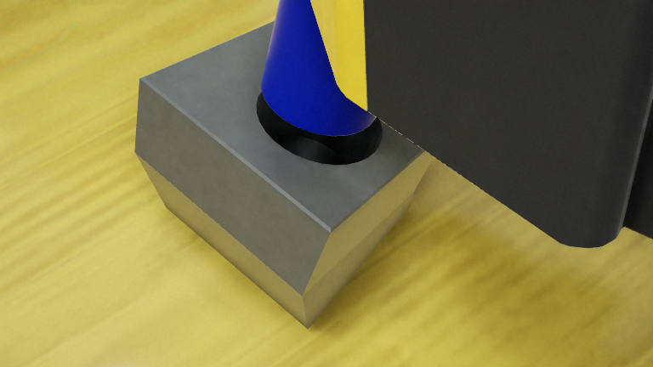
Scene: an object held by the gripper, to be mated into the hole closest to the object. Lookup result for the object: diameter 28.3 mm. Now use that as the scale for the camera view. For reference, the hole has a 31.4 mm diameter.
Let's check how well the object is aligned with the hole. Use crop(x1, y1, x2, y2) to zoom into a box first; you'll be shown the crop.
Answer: crop(200, 0, 420, 220)
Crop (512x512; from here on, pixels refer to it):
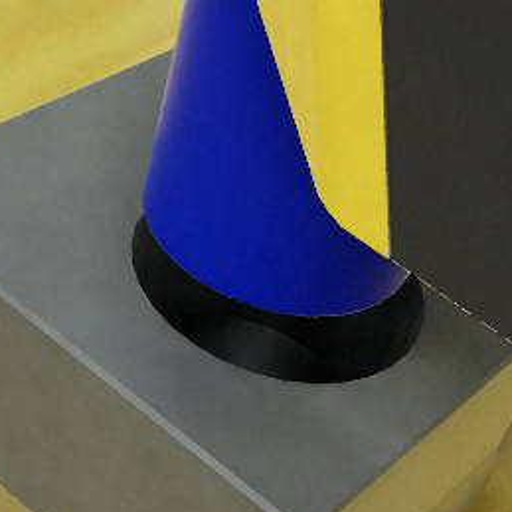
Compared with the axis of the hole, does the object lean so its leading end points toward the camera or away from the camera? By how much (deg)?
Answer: 1.1° toward
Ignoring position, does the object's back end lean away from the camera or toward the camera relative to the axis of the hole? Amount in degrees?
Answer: 1.1° away
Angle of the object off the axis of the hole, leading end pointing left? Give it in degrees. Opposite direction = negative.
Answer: -1.2
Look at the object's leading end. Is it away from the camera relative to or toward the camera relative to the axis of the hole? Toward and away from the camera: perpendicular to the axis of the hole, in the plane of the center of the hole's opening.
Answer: Away
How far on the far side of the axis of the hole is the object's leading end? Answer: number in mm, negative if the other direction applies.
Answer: +0.9
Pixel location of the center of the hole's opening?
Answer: (281,273)
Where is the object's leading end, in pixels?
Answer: (278,225)
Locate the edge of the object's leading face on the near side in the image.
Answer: (248,309)
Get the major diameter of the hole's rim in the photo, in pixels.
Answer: 303
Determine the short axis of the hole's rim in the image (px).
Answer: 190
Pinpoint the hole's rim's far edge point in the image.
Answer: (309,189)
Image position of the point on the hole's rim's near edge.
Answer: (247,371)
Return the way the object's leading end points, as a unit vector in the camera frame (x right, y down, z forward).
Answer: [-0.25, 0.68, 0.69]
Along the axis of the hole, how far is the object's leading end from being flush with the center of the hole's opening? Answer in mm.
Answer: 4.9 mm
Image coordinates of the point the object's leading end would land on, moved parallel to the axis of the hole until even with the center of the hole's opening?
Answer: (266,261)
